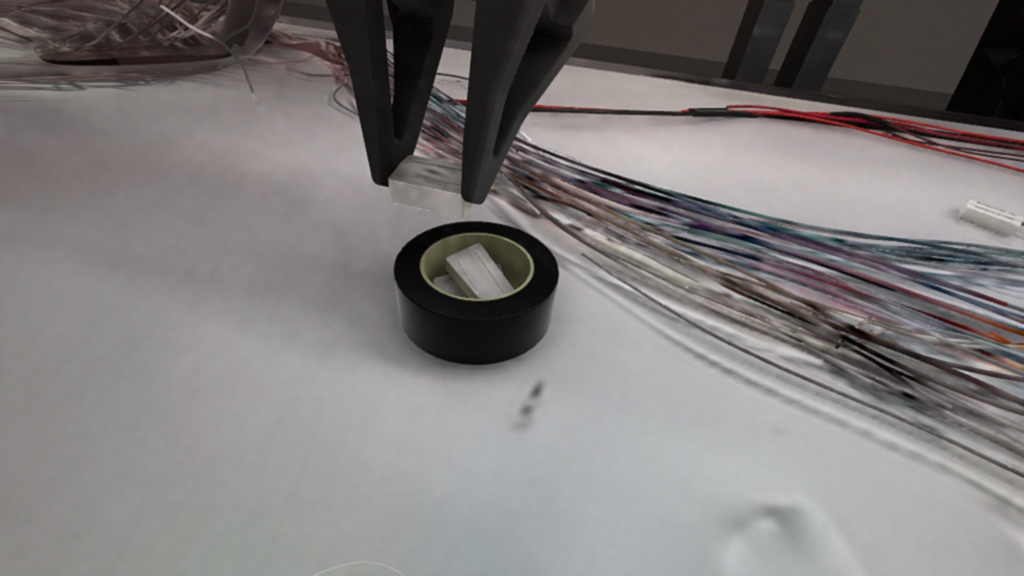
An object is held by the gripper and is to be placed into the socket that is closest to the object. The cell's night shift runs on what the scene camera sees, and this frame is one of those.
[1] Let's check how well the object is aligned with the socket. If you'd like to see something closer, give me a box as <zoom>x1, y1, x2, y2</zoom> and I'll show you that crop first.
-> <zoom>310, 80, 600, 370</zoom>
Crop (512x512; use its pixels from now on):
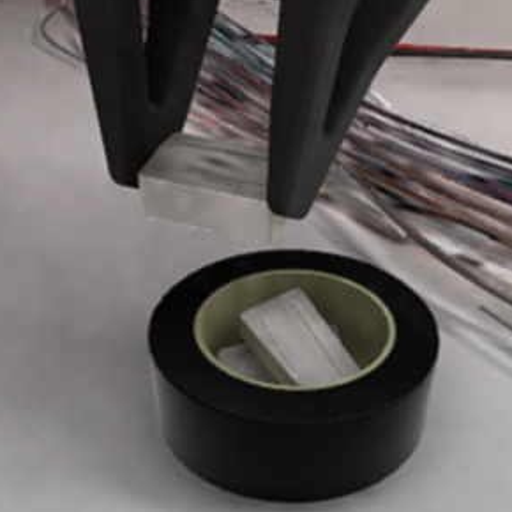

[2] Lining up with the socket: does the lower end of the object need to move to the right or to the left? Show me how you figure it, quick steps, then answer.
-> Leading end at (220, 205), socket at (296, 323)
Gap along the axis ≈ 19.5 mm
Pushed straight in, it lands at (225, 290)
Its miss has a component of 70.4 px to the left
Scale that way ≈ 4.98 px/mm
Offset = 70.4 / 4.98 = 14.1 mm
Answer: Right

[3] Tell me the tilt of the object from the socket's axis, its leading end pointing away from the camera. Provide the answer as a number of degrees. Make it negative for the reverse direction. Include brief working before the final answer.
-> Leading end at (220, 205)
10 mm back along its center line: (217, 156)
If it were straight, that would be at (218, 155)
The difference has a component of 0.1 px nearer to the camera
At about 2.36 px/mm, that's 0.1 / 2.36 = 0.0 mm
Its rear end leans asin(0.0 / 10) = 0° that way
Answer: 0

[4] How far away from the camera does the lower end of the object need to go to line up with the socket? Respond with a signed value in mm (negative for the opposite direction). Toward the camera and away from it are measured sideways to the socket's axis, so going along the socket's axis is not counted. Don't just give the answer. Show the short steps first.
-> Leading end at (220, 205), socket at (296, 323)
Gap along the axis ≈ 19.5 mm
Pushed straight in, it lands at (225, 290)
Its miss has a component of 32.7 px further from the camera
Scale that way ≈ 2.87 px/mm
Offset = 32.7 / 2.87 = 11.4 mm
Answer: -11.4

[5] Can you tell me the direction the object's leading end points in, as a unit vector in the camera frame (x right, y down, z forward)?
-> [-0.06, 0.76, 0.64]
